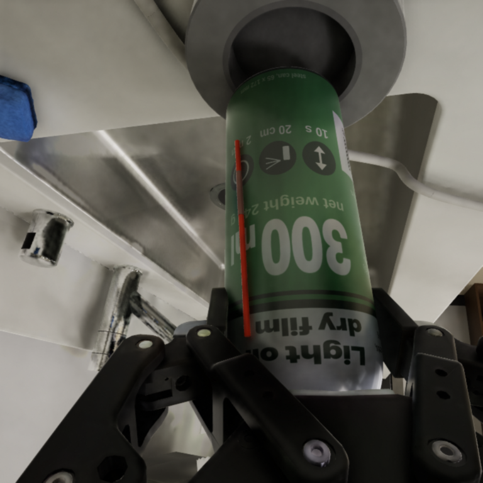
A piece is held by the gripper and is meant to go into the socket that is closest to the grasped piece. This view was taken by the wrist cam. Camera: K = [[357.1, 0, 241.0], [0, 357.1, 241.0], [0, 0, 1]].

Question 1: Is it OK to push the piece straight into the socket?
Not yet. Swing the piece's tail end 7.8° left, pivoting on its leading end. Move the piece 3 mm right and 25 mm to the near side. Then push it straight in.
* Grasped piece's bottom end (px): (281, 111)
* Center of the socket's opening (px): (290, 69)
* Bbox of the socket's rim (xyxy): [228, 6, 355, 115]
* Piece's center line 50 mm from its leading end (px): (287, 181)
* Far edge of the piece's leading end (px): (278, 147)
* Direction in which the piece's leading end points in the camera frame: [-0.01, -0.90, 0.43]
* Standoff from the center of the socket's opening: 5 mm
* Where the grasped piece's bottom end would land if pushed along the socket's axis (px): (282, 105)
